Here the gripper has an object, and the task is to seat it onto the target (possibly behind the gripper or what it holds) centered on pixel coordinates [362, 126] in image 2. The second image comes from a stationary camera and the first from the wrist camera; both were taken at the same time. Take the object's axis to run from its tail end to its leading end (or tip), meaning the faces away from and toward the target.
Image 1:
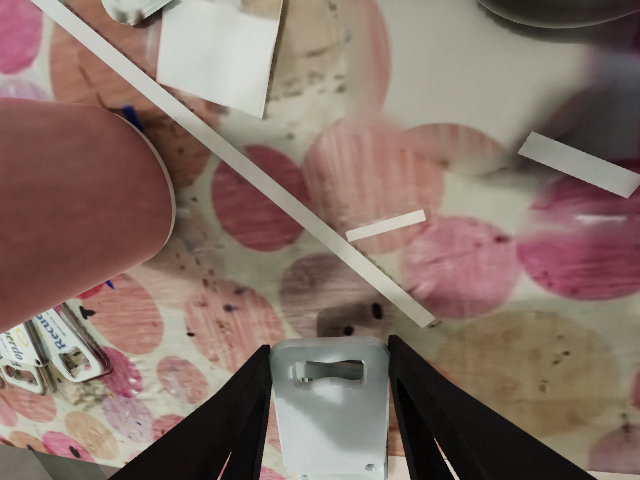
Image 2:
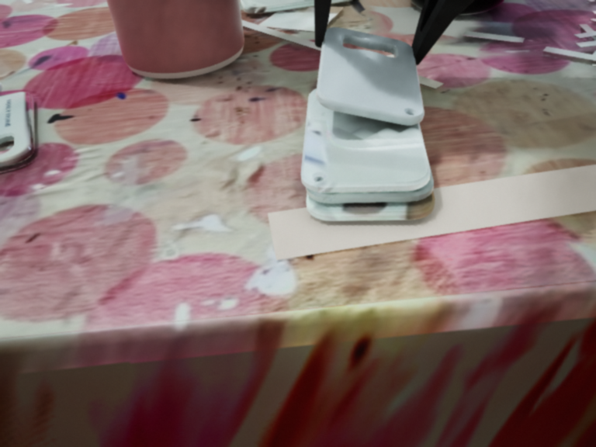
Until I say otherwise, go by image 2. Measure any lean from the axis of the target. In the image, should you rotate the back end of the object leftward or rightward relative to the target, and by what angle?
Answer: Leftward, 14°

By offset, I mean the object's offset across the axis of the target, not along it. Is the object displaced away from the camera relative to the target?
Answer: Yes

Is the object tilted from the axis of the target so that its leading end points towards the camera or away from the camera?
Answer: away

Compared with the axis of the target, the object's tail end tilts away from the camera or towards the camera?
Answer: towards

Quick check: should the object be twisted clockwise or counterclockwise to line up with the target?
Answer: counterclockwise
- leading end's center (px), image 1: (331,407)
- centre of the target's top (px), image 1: (331,435)
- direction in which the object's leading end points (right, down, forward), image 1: [0.01, -0.37, 0.93]
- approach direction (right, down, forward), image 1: [0.25, -0.34, 0.91]
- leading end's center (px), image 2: (368,75)
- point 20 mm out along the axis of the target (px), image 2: (362,83)
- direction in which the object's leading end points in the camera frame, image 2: [-0.18, 0.72, 0.67]
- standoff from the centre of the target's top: 9.0 mm
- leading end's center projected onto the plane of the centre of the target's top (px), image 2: (367,94)
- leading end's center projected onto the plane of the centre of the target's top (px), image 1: (335,389)
